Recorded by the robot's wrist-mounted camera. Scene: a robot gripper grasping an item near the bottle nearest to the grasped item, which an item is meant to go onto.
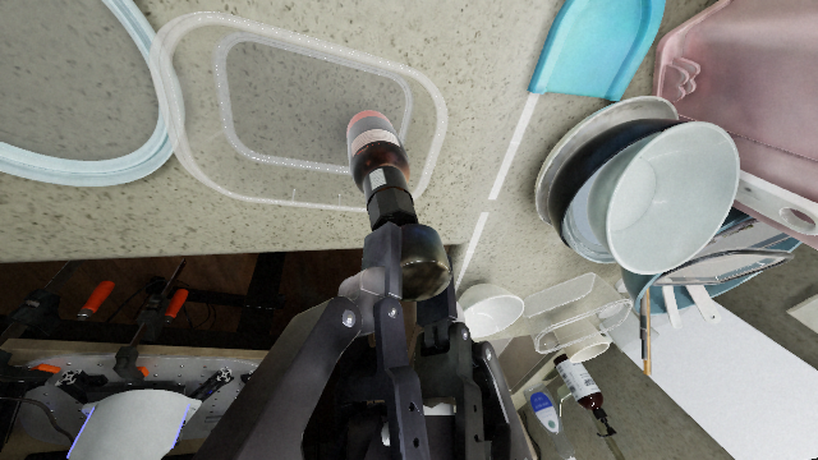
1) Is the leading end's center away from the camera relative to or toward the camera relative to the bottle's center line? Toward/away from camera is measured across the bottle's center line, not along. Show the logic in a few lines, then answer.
Leading end at [410, 246], bottle at [396, 228]
Gap along the axis ≈ 11.9 mm
Pushed straight on, it lands at [406, 231]
Its miss has a component of 5.5 px away from the camera
Scale that way ≈ 1.3 px/mm
Offset = 5.5 / 1.3 = 4.2 mm
Answer: Away

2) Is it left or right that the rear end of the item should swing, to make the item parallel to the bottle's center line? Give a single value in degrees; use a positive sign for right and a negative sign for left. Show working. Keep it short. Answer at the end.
Leading end at [410, 246]
20 mm back along its center line: [417, 275]
If it were straight, that would be at [419, 274]
The difference has a component of 1.8 px left
At about 2.04 px/mm, that's 1.8 / 2.04 = 0.9 mm
Its rear end leans asin(0.9 / 20) = 3° that way, so its leading end points right
Answer: +3
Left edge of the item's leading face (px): [380, 253]
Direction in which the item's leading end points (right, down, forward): [-0.17, -0.68, 0.71]
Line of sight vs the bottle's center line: 41 deg
